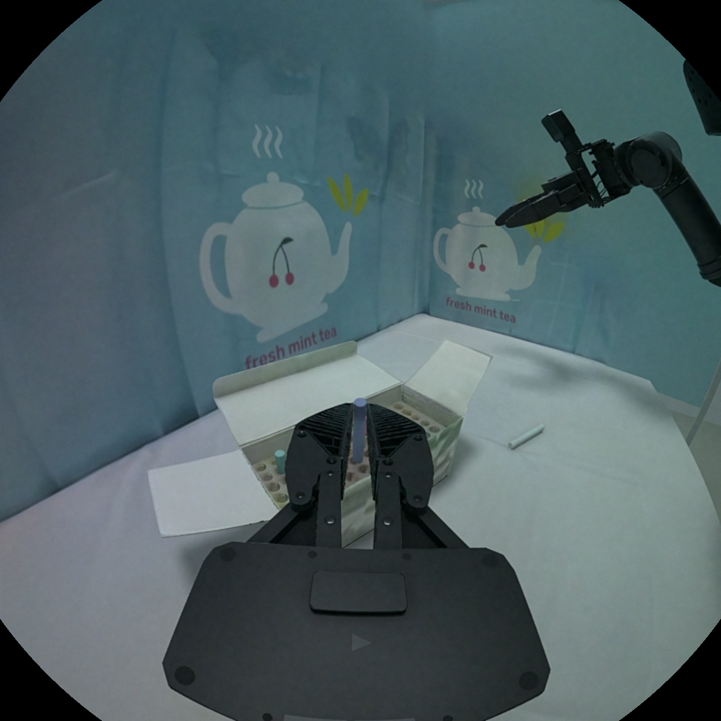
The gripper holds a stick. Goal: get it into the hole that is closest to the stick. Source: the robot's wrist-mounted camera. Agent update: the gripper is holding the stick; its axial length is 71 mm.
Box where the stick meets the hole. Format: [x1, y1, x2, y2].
[310, 380, 410, 480]
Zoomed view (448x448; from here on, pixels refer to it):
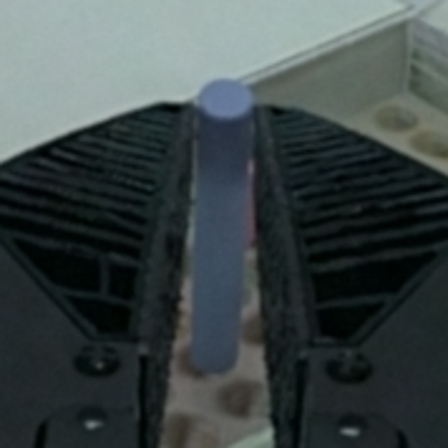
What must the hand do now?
Swing the stick's tail end 17° further from the camera, pivoting on its lower end. Then slide it straight in.
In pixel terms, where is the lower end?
[214, 353]
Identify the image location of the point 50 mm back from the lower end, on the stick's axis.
[221, 187]
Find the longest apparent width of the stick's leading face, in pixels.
48 px
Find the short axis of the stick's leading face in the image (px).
41 px
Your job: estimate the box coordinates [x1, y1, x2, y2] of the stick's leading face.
[190, 333, 238, 374]
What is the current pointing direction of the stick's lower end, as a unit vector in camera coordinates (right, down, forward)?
[-0.03, 0.74, 0.67]
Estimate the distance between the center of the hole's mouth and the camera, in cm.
24.9 cm
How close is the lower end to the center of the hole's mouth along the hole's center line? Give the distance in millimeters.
2.4 mm
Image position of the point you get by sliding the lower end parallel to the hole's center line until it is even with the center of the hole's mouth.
[214, 363]
